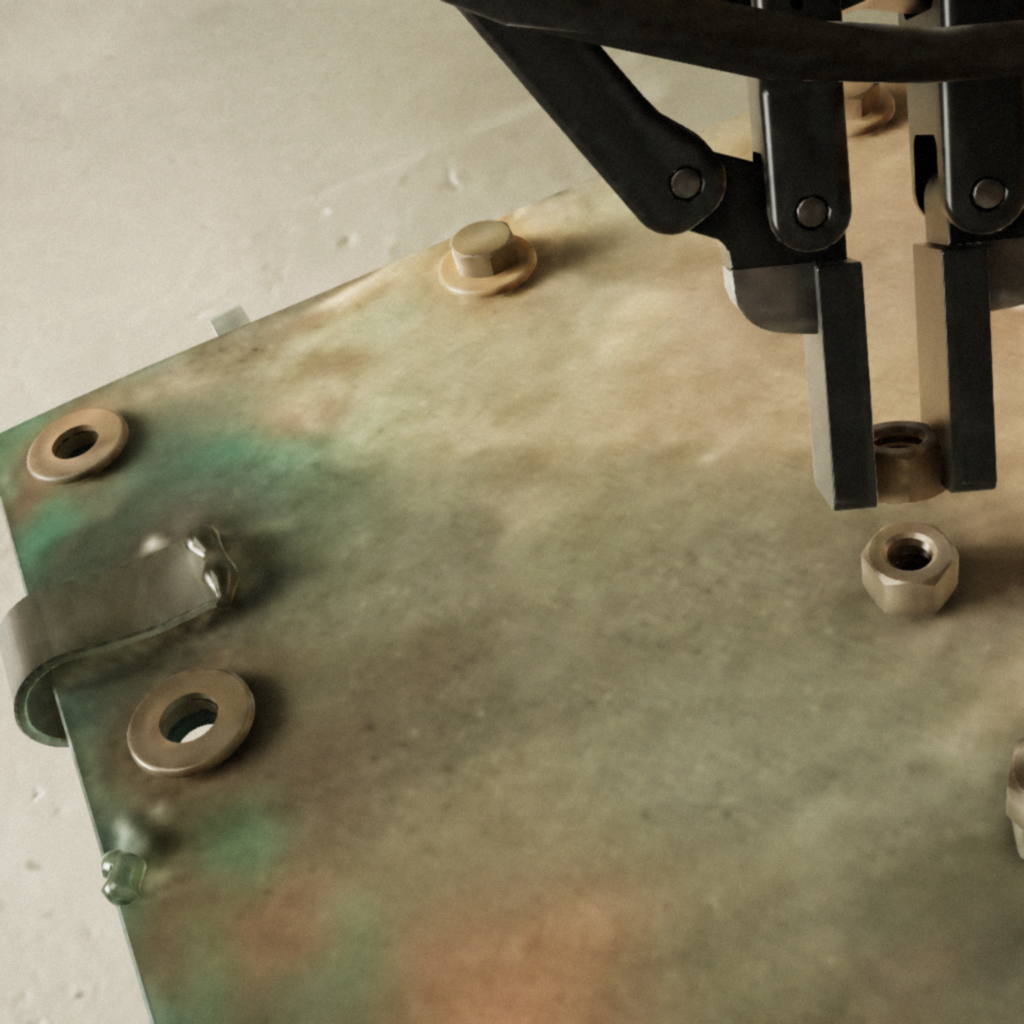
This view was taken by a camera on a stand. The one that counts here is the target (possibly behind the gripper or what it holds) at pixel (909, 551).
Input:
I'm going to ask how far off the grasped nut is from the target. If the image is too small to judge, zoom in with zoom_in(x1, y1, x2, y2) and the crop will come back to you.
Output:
zoom_in(734, 420, 1024, 710)
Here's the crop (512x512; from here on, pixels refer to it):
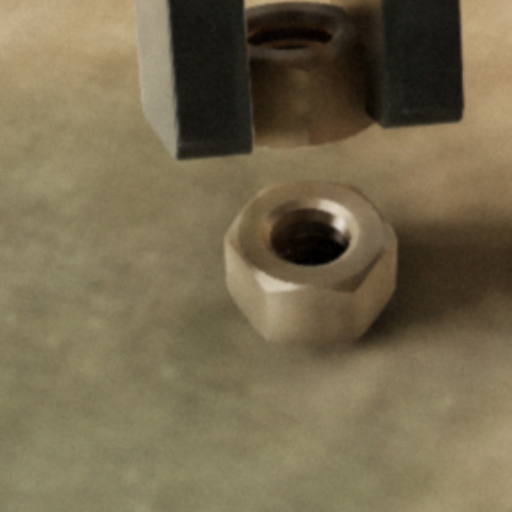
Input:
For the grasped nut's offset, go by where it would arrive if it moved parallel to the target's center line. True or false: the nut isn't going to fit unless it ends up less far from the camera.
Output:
False
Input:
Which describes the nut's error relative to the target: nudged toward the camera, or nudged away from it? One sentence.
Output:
It's nudged toward the camera.
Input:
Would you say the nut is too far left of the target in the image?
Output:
Yes
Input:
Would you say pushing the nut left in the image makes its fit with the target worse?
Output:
Yes
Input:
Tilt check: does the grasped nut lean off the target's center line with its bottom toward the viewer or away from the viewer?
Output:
toward
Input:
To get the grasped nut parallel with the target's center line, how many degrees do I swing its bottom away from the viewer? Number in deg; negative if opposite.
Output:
21
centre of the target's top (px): (310, 231)
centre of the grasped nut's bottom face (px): (291, 117)
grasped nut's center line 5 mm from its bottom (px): (290, 67)
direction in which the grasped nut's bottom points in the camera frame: [0.13, 0.90, 0.41]
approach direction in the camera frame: [0.19, 0.69, 0.69]
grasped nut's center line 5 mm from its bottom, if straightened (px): (291, 78)
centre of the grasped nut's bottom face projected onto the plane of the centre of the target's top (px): (293, 247)
